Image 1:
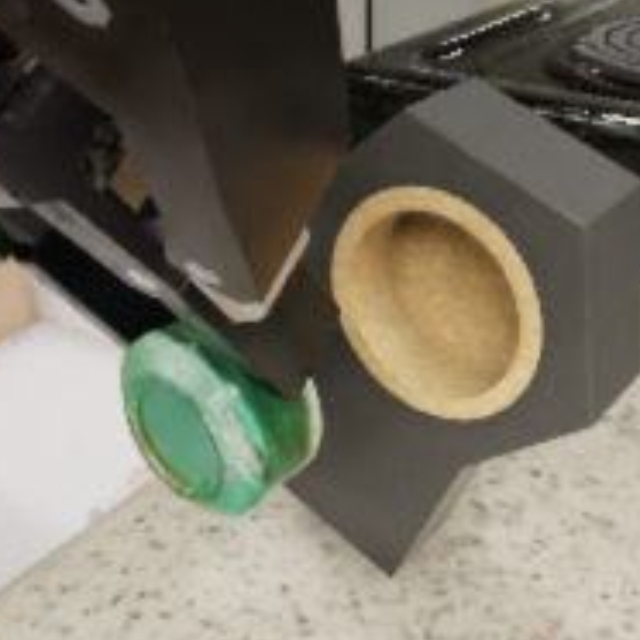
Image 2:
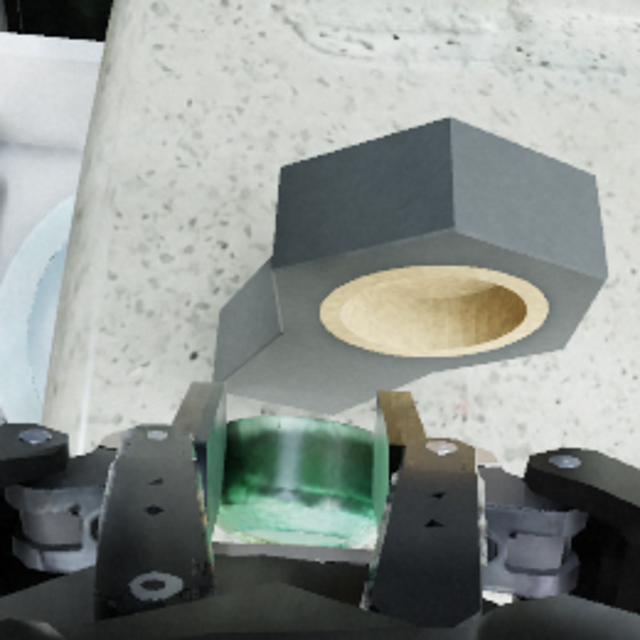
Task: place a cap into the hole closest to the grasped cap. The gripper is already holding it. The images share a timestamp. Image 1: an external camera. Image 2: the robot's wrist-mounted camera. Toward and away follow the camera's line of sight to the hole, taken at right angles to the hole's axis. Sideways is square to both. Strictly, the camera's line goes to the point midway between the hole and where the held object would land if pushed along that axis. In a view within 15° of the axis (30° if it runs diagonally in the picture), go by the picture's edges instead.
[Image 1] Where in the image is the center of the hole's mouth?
(428, 309)

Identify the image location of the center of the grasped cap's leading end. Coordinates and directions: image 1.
(252, 388)

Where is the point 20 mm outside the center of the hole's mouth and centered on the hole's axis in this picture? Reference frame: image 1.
(371, 350)

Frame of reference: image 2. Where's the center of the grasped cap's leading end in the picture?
(301, 440)

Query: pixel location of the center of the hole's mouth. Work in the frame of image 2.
(434, 316)

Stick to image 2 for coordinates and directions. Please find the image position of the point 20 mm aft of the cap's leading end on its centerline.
(294, 528)

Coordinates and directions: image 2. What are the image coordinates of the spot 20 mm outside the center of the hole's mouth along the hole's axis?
(434, 402)

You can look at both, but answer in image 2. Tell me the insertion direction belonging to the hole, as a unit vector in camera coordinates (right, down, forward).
[0.06, -0.83, 0.55]

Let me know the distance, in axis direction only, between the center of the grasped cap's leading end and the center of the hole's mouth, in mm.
26.6 mm

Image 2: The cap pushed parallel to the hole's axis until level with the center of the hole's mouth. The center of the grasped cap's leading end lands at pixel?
(307, 330)

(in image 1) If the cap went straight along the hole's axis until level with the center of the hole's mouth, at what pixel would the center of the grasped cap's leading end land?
(330, 336)

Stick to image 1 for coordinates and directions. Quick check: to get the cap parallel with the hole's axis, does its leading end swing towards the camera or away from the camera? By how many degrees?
away, 1°

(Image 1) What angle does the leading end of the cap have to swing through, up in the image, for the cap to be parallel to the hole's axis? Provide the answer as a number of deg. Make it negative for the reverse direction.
1

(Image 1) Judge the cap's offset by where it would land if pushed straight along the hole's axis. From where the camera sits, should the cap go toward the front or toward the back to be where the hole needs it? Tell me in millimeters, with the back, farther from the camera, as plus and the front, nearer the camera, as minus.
-29.3 mm

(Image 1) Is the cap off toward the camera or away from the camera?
away from the camera

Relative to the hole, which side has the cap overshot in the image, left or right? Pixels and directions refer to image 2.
Left

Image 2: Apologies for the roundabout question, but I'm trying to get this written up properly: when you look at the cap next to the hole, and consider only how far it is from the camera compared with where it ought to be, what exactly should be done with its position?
Move it closer to the camera
